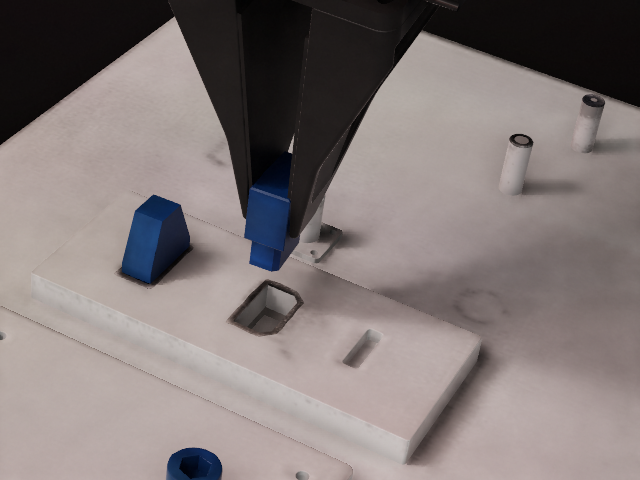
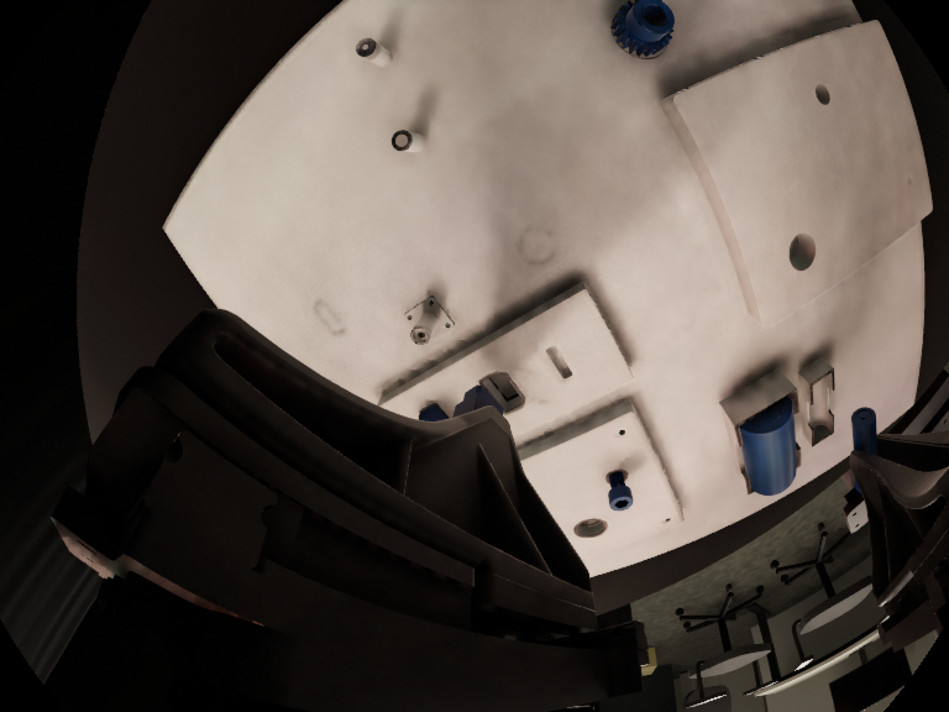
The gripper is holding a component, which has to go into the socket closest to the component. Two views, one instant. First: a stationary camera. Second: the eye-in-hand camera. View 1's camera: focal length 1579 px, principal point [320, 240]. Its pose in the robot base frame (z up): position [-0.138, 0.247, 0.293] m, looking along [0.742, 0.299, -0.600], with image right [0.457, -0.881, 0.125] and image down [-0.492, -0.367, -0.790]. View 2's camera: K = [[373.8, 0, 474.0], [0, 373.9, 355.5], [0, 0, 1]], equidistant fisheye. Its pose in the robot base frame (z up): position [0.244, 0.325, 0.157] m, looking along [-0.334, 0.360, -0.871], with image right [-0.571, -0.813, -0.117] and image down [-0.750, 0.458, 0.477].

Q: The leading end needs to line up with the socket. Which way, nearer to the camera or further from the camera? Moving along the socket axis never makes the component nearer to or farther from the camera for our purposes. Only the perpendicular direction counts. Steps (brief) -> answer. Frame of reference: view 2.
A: View 2: leading end at [485, 401], socket at [504, 392]
View 1: leading end at [275, 251], socket at [268, 309]
Let g be the gap along the axis, d the offset away from view 2's camera, and s the offset to the right in view 2
s ≈ -7.5 mm
In view 2 it looks 4.4 mm out along the axis: 0.56 g + 0.83 d + 0.03 s = 4.4
In view 1 it looks 15.8 mm out along the axis: 0.77 g - 0.29 d - 0.57 s = 15.8
Solving: g = 13.6 mm, d = -3.6 mm
Answer: Further
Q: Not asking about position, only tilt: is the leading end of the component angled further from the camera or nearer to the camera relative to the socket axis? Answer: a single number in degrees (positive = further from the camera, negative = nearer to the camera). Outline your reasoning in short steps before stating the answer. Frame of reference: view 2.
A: If it were straight, the component would be seen about 36° from end-on
It's seen about 36° from end-on
Its back end leans 36 - 36 = 0°
Answer: 0
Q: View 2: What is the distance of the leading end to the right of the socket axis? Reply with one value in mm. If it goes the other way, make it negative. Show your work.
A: Leading end at [485, 401], socket at [504, 392]
Gap along the axis ≈ 13.7 mm
Pushed straight in, it lands at [488, 384]
Its miss has a component of 16.6 px to the left
Scale that way ≈ 2.22 px/mm
Offset = 16.6 / 2.22 = 7.5 mm
Answer: -7.5
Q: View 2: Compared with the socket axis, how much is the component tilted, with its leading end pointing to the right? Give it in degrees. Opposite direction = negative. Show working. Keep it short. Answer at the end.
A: Leading end at [485, 401]
10 mm back along its center line: [483, 416]
If it were straight, that would be at [483, 416]
The difference has a component of 0.1 px to the right
At about 2.53 px/mm, that's 0.1 / 2.53 = 0.0 mm
Its back end leans asin(0.0 / 10) = 0° that way
Answer: 0
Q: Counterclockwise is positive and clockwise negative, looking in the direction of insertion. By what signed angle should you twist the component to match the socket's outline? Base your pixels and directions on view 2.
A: -5°
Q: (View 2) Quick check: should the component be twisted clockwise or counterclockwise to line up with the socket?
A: clockwise
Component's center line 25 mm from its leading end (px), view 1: [285, 177]
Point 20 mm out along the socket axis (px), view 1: [275, 251]
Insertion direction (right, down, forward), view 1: [-0.13, 0.79, 0.60]
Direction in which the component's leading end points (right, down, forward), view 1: [-0.12, 0.79, 0.61]
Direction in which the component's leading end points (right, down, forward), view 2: [0.11, -0.48, 0.87]
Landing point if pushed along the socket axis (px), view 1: [270, 290]
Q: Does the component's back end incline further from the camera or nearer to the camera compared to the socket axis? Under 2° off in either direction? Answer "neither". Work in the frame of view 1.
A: neither
